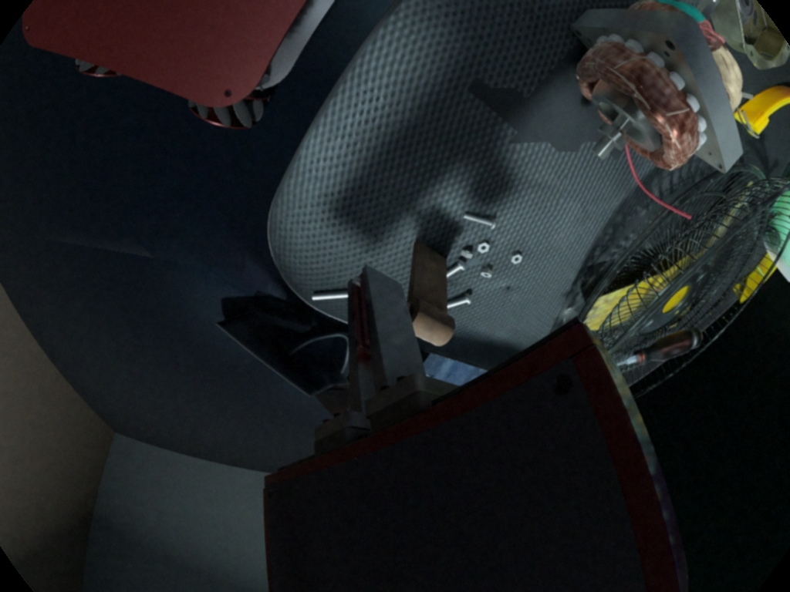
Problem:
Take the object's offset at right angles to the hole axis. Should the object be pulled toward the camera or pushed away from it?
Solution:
pulled
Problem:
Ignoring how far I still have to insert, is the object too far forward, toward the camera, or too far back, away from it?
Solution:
It's too far back.
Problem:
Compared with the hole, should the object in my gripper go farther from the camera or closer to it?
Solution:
It should go closer to the camera.
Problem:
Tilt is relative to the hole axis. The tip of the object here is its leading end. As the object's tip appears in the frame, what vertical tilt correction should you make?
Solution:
Tip tilted up
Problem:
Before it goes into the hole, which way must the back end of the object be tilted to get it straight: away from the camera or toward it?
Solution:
The back end must be tilted 4° away from the camera.
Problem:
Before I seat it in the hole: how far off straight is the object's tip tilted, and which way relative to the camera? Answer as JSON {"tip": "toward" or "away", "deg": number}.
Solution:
{"tip": "away", "deg": 4}
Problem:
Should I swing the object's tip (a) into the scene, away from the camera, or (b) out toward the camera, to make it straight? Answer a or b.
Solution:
b
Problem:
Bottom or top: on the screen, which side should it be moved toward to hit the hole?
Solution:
bottom
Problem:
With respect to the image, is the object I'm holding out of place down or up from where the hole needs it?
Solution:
up
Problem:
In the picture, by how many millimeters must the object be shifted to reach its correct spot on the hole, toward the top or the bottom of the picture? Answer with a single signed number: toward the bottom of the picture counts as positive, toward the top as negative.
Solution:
+0.9 mm
